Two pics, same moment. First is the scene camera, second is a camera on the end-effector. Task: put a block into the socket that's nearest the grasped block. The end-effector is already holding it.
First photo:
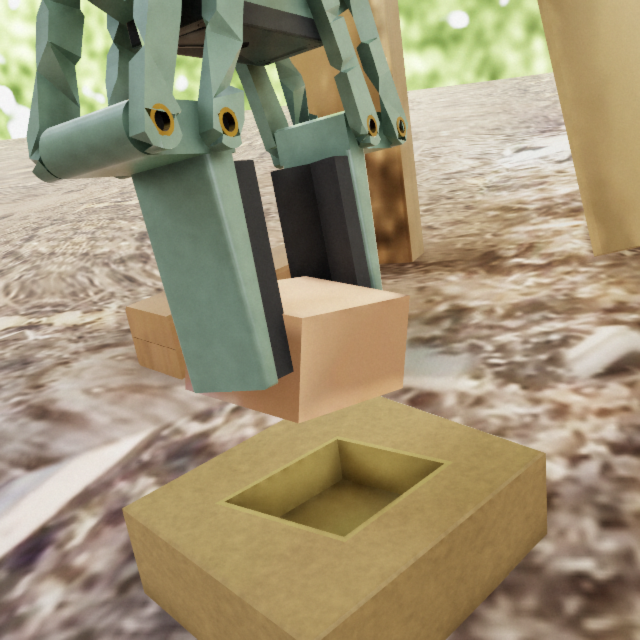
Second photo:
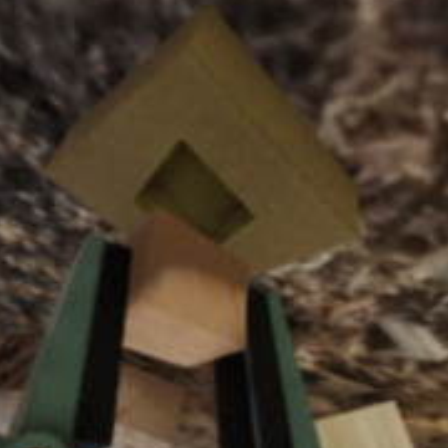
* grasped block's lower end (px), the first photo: [296, 388]
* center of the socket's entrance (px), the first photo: [335, 482]
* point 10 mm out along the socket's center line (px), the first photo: [331, 451]
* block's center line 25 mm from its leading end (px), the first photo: [299, 297]
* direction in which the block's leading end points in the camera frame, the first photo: [-0.04, 0.96, 0.27]
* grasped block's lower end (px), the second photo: [180, 258]
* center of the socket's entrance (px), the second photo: [193, 206]
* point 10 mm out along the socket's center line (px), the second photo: [188, 226]
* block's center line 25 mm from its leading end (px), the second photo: [168, 337]
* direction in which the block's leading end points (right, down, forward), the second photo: [0.09, -0.84, 0.53]
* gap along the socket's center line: 29.2 mm
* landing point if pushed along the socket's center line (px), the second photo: [198, 193]
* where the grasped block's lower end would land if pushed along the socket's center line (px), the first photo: [310, 481]
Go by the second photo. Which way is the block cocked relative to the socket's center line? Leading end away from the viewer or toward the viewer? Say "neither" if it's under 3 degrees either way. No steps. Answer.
toward
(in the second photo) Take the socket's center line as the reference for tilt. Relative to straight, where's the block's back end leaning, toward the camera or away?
It's leaning away from the camera.
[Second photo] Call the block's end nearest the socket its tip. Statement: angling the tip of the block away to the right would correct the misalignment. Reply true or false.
true
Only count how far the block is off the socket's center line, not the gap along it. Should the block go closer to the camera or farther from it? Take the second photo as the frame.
Farther
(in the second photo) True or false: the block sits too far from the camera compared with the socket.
False
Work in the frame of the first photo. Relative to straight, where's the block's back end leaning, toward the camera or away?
It's leaning away from the camera.
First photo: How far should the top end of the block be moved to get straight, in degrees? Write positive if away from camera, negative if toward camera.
-4°
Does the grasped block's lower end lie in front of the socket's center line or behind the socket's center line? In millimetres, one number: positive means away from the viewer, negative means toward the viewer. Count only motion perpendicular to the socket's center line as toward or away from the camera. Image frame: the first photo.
2.4
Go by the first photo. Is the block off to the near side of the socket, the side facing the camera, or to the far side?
far
